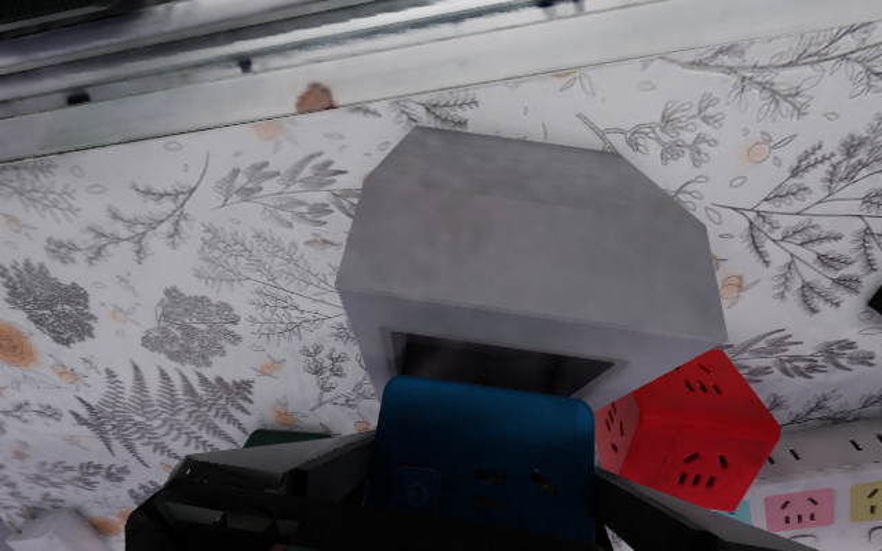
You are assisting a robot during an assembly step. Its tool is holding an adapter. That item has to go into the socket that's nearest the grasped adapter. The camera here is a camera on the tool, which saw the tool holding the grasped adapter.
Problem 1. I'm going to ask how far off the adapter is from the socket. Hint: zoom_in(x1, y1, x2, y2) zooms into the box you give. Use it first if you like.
zoom_in(300, 141, 710, 551)
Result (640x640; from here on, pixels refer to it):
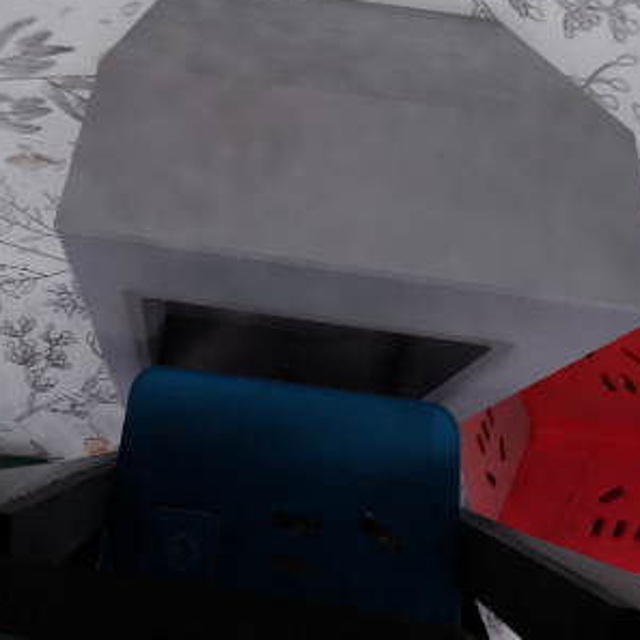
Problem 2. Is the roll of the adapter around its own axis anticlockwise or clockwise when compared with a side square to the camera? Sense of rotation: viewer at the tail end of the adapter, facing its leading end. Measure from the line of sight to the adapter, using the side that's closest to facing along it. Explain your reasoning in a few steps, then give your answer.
Across its leading end, its midline runs from [160, 380] to [413, 415]
Square to the camera, that would run from [161, 381] to [415, 414]
So it's rolled about 3° clockwise
Answer: Clockwise
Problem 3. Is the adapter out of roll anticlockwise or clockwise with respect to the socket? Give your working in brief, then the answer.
Across its leading end, its midline runs from [160, 380] to [413, 415]
Matched to the socket, that would run from [159, 379] to [411, 416]
So it's rolled about 3° anticlockwise
Answer: Anticlockwise
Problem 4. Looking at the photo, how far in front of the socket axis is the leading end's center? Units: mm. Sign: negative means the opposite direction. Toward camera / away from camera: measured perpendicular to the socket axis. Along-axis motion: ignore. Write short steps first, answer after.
Leading end at [285, 397], socket at [291, 368]
Gap along the axis ≈ 6.0 mm
Pushed straight in, it lands at [287, 370]
Its miss has a component of 3.3 px away from the viewer
Scale that way ≈ 1.25 px/mm
Offset = 3.3 / 1.25 = 2.6 mm
Answer: -2.6
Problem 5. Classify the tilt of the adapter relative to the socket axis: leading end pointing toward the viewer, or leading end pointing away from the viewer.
Toward
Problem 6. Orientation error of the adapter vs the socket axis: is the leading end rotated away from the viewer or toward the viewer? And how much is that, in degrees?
Toward, 8 degrees
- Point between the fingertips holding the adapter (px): [273, 509]
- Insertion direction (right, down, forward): [0.13, -0.87, 0.48]
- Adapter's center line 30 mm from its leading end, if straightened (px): [272, 548]
